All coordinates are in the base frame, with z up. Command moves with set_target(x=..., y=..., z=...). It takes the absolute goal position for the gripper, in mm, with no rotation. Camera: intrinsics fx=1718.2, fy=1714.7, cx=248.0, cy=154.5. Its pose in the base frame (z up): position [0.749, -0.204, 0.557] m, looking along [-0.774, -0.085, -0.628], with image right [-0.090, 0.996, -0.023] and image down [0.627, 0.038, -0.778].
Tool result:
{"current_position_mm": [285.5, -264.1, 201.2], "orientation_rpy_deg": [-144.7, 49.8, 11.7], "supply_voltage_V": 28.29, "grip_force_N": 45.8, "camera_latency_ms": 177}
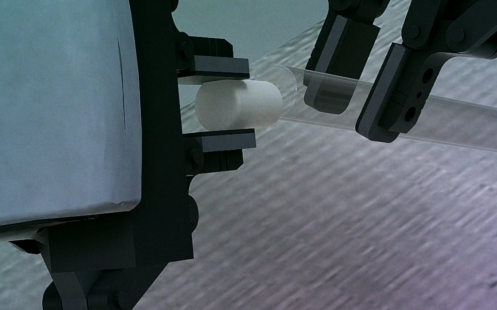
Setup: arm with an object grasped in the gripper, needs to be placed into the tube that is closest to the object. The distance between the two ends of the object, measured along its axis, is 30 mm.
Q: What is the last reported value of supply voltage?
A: 28.29 V
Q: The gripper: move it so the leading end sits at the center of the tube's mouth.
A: set_target(x=277.5, y=-262.0, z=201.1)
